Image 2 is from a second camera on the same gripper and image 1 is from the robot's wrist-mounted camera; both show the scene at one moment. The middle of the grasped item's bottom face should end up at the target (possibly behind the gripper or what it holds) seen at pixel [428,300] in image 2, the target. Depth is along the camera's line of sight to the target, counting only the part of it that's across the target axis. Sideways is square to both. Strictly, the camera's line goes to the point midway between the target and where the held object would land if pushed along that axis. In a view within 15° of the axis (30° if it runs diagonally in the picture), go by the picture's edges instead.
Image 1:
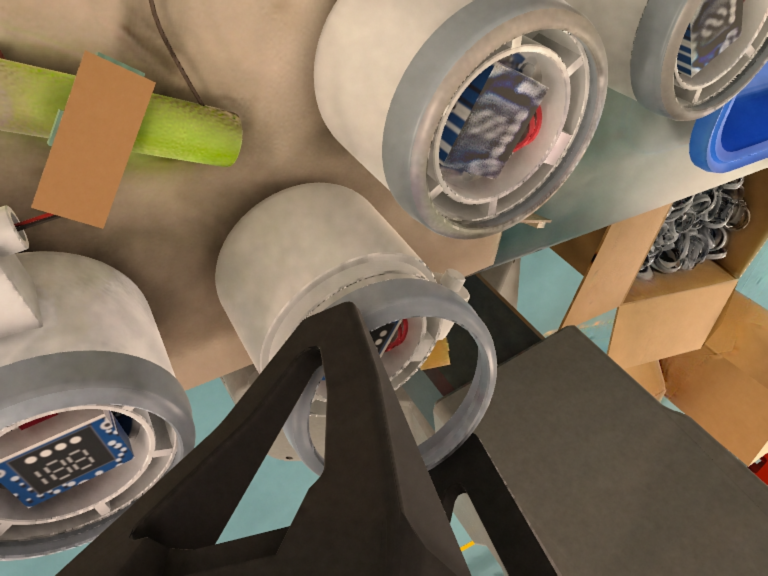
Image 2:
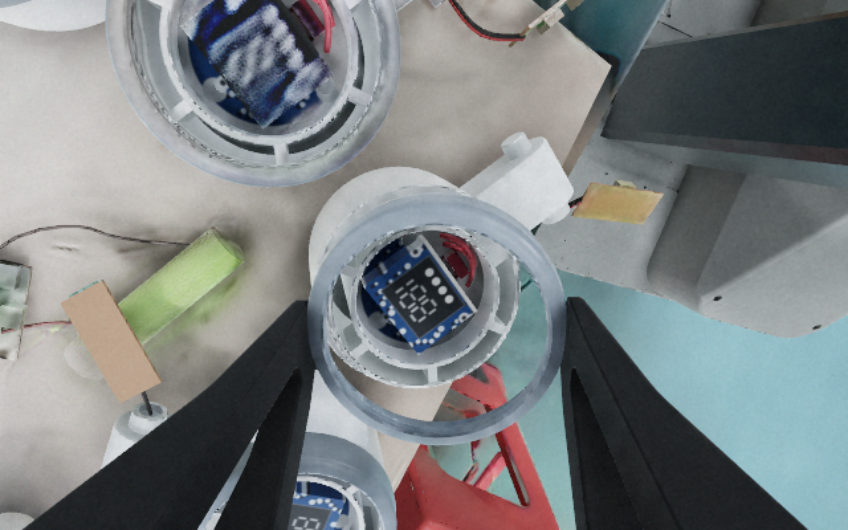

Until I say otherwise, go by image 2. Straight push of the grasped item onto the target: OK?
No. Tilt the grasped item's back end 16.3 deg right, pivoting on its leading end. Then guide it straight on.
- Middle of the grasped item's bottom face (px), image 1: x=386, y=379
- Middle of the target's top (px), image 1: x=367, y=353
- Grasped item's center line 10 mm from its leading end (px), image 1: x=401, y=400
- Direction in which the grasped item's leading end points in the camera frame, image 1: [-0.38, -0.42, 0.82]
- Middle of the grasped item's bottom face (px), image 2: x=436, y=317
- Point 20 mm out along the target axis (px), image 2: x=448, y=332
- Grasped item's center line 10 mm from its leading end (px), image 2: x=435, y=334
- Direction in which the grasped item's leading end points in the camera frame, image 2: [0.06, -0.28, 0.96]
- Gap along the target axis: 10.8 mm
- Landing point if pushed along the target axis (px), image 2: x=426, y=301
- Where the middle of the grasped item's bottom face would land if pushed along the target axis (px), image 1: x=367, y=352
